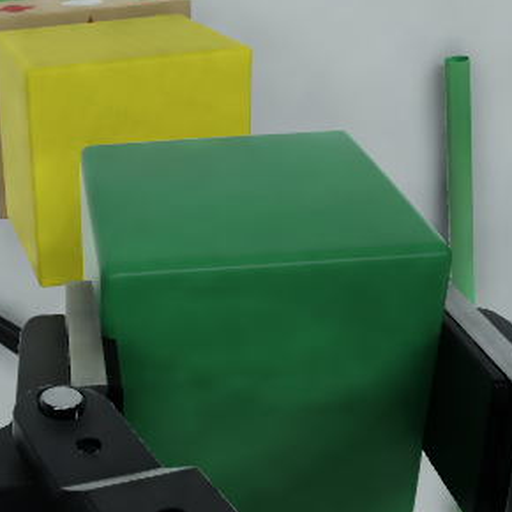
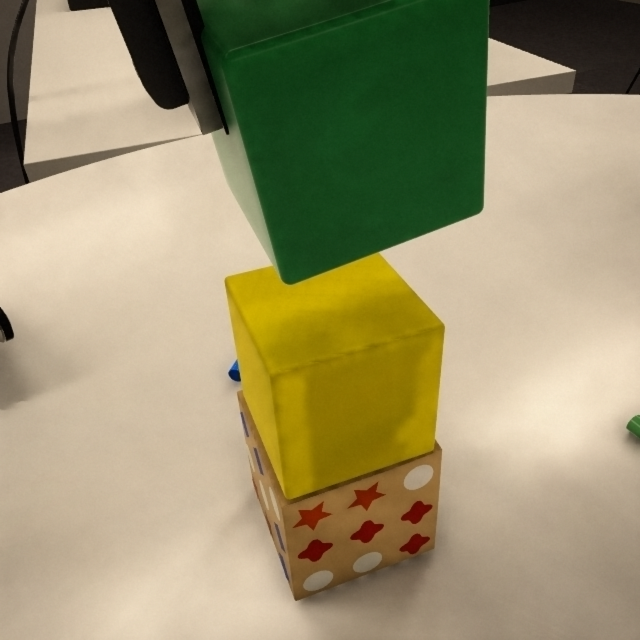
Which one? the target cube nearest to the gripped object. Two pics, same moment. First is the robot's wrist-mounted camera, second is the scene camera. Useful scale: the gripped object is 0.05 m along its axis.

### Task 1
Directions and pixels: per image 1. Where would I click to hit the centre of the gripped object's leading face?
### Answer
[210, 255]
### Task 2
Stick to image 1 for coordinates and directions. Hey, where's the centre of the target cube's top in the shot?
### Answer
[144, 171]
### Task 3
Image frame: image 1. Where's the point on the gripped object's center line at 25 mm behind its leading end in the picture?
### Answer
[236, 320]
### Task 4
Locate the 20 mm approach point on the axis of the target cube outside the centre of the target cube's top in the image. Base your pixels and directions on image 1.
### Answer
[171, 200]
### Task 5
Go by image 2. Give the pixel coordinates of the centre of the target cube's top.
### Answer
[327, 298]
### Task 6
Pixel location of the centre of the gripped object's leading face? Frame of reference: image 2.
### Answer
[346, 199]
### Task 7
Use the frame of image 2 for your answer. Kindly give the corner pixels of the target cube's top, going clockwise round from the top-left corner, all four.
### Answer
[221, 275], [370, 240], [448, 324], [270, 375]
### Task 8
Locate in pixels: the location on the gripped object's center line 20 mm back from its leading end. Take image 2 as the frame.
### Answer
[334, 124]
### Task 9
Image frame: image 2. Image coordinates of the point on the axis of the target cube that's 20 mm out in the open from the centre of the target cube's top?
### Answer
[324, 236]
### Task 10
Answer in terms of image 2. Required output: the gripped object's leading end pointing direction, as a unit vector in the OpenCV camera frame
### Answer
[0.16, 0.71, 0.69]
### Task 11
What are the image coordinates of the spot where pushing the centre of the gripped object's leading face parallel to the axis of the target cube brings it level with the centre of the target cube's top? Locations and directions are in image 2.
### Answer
[348, 308]
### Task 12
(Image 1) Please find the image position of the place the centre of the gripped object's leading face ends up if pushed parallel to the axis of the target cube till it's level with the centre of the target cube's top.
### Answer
[160, 201]
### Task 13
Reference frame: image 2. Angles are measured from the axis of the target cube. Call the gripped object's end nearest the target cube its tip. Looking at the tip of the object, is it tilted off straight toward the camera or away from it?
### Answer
Away
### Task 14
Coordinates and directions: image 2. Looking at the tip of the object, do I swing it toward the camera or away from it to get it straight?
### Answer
Toward
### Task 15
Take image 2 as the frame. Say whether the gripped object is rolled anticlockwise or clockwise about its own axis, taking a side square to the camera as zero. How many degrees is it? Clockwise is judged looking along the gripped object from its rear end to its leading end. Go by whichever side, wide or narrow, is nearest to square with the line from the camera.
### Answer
18.1° anticlockwise
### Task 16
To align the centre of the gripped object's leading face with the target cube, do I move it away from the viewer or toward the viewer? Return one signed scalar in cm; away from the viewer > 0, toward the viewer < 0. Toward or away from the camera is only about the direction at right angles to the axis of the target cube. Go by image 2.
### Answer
0.55
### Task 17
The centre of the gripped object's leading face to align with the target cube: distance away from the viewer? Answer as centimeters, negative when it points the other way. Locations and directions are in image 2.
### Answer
0.55
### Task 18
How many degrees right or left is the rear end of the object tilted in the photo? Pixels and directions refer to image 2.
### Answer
6.5° left.
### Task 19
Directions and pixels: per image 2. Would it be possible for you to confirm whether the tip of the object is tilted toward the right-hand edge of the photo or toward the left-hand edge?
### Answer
It is tilted toward the right-hand edge.
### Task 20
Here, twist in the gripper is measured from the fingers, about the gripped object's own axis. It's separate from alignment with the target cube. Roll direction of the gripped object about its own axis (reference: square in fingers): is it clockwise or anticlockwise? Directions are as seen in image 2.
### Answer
anticlockwise
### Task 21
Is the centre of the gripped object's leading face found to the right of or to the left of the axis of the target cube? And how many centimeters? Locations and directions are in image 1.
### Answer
0.41 cm right
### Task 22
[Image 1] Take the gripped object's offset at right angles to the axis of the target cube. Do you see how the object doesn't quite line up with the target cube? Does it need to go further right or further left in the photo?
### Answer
It needs to go further left.
